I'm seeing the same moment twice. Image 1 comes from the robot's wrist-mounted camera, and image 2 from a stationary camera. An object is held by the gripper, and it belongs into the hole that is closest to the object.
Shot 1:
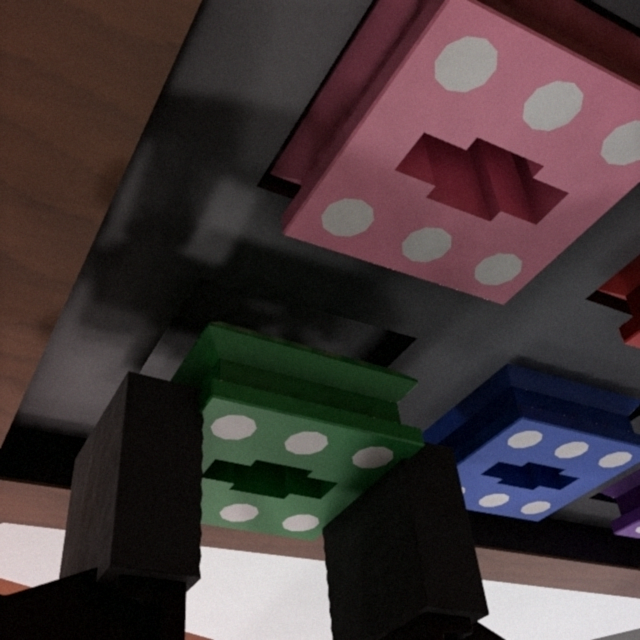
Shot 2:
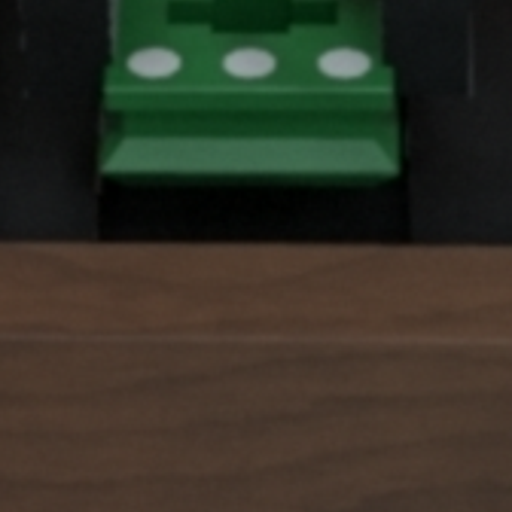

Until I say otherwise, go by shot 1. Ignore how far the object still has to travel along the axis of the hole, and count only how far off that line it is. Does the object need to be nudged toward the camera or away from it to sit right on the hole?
Away from it

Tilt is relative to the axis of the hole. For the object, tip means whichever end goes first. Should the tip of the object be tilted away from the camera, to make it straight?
No
